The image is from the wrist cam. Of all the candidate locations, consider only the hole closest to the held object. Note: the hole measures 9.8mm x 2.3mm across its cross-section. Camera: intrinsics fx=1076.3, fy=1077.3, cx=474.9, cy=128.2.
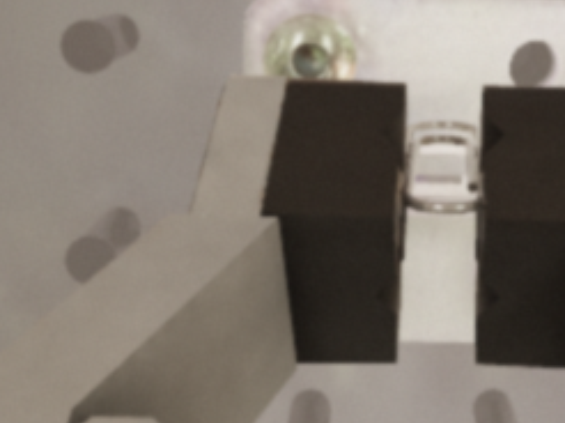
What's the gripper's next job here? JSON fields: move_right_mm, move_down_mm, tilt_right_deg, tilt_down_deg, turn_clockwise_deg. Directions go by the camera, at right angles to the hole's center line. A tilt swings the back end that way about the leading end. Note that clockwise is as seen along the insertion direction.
{"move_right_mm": -2.1, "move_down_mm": 7.2, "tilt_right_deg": 5, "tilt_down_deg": 0, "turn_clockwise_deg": 1}
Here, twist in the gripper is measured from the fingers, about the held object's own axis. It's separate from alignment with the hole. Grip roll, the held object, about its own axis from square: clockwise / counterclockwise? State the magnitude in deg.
counterclockwise, 1 degree
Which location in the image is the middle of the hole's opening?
(423, 185)
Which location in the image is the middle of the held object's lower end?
(444, 124)
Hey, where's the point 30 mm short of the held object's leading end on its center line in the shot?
(440, 194)
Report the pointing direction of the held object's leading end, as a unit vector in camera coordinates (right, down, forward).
[-0.02, -0.18, 0.98]
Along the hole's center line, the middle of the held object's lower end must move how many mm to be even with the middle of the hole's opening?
Hard to tell from nearly end-on: probably 0 to 7 mm. A look from the side would settle it.
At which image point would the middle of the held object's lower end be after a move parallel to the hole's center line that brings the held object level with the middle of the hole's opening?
(442, 119)
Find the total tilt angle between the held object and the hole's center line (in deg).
5 degrees
